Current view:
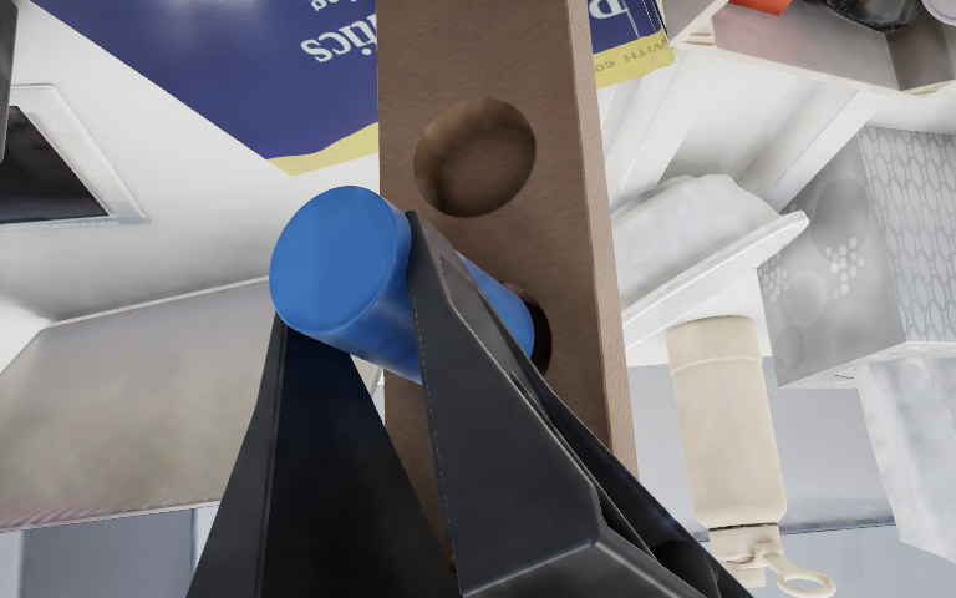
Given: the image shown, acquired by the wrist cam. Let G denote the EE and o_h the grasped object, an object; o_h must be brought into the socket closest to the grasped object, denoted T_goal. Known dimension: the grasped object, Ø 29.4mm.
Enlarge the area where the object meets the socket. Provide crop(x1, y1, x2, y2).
crop(230, 160, 590, 520)
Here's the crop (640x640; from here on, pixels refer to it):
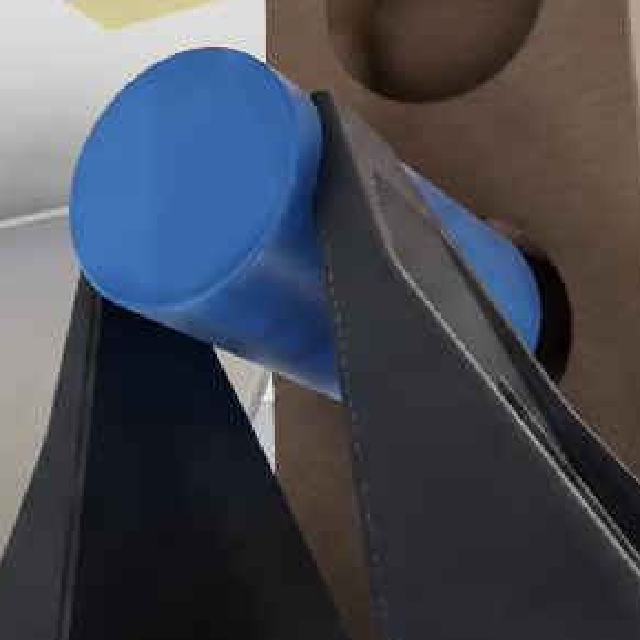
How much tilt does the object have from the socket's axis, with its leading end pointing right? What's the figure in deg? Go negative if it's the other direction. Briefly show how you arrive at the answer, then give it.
Leading end at [443, 326]
50 mm back along its center line: [230, 205]
If it were straight, that would be at [294, 221]
The difference has a component of 67.5 px left
At about 8.52 px/mm, that's 67.5 / 8.52 = 7.9 mm
Its tail end leans asin(7.9 / 50) = 9° that way, so its leading end points right
Answer: 9
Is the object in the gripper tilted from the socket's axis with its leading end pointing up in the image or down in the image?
Down
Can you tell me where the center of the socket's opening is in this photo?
[451, 334]
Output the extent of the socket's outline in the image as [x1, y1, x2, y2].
[337, 216, 571, 456]
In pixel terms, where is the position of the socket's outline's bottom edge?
[452, 457]
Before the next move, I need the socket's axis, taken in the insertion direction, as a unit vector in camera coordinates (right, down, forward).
[0.32, 0.27, 0.91]
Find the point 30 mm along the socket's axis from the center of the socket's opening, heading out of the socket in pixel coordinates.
[373, 279]
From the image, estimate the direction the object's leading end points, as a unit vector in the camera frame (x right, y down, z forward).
[0.47, 0.31, 0.83]
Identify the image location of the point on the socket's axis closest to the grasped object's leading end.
[444, 328]
